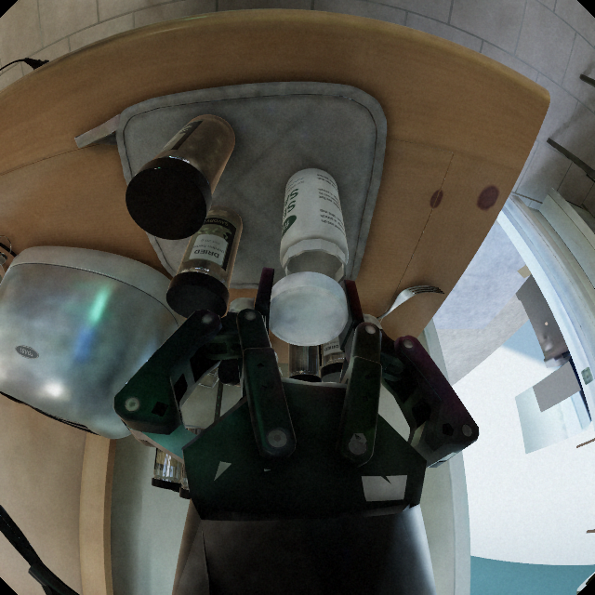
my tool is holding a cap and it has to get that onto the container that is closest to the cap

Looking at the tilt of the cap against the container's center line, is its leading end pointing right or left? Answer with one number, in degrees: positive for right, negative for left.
0.3
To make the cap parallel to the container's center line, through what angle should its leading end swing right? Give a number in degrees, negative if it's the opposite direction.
-0.3
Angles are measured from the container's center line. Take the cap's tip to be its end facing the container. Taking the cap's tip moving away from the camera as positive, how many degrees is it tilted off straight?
13.2°
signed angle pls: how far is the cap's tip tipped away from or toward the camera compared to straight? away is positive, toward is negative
+13.2°
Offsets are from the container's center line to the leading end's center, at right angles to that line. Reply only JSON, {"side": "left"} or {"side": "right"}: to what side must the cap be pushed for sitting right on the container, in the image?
{"side": "right"}
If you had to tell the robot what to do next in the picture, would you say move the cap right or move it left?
I'd say move it right.
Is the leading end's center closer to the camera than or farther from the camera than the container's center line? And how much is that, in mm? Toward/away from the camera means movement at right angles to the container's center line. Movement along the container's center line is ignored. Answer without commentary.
4.3 mm farther
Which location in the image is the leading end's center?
x=307, y=303
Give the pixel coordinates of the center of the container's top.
x=314, y=272
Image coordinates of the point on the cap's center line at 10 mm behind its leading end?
x=307, y=316
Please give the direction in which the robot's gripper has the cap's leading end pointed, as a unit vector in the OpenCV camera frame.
[0.02, -0.64, 0.77]
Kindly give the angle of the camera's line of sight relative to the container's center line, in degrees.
47.7
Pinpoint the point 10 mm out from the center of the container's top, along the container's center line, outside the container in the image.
x=315, y=286
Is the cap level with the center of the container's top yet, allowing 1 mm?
No
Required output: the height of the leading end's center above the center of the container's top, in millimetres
18.3
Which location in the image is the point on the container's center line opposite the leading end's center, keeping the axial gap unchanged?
x=315, y=298
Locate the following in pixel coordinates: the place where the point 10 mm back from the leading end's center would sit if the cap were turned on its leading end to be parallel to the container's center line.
x=307, y=319
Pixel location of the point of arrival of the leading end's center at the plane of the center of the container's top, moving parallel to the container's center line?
x=306, y=277
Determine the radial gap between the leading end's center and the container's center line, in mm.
6.3
